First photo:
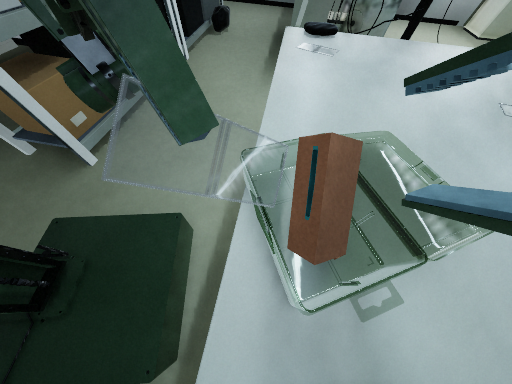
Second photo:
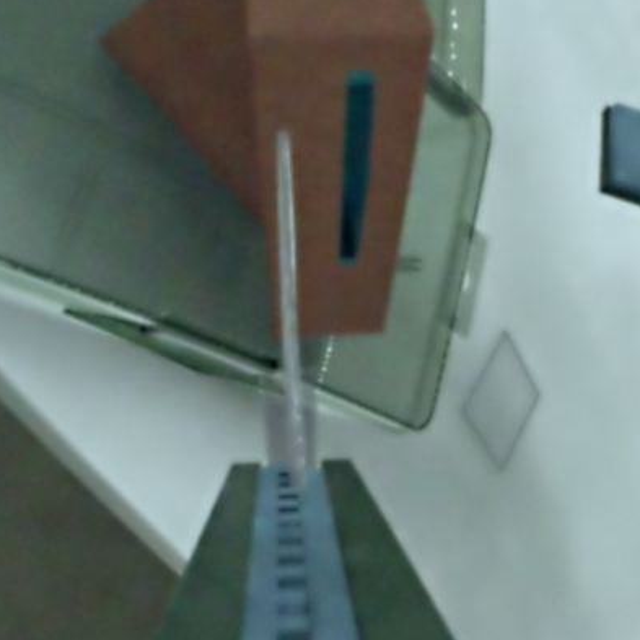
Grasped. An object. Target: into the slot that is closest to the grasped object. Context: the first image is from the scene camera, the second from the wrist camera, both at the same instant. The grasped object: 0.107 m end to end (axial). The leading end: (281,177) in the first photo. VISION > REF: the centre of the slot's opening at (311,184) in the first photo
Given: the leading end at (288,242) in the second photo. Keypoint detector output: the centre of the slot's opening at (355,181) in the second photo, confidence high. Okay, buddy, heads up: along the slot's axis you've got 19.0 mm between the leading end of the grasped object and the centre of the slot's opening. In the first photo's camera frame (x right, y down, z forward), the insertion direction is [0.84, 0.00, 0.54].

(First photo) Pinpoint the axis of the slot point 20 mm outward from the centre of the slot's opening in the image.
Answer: (293,183)
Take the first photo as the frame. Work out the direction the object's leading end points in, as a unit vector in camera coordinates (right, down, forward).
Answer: [0.81, 0.17, 0.56]
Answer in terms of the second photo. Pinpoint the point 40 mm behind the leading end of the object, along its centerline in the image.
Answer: (301,414)
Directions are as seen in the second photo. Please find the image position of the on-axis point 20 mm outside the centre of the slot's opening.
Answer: (366,255)
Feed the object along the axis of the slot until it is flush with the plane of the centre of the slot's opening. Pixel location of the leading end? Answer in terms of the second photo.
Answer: (283,172)
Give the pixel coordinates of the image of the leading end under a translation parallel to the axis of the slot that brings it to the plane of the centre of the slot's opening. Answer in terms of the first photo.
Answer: (298,178)
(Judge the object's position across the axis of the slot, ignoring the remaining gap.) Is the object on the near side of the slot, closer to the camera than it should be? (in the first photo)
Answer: No
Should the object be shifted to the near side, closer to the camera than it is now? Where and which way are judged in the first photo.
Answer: Yes
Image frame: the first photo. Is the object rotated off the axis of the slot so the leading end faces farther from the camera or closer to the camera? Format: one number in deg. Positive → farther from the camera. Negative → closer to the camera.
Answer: 1
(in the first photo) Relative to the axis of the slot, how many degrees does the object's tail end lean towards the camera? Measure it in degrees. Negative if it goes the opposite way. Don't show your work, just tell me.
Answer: 1
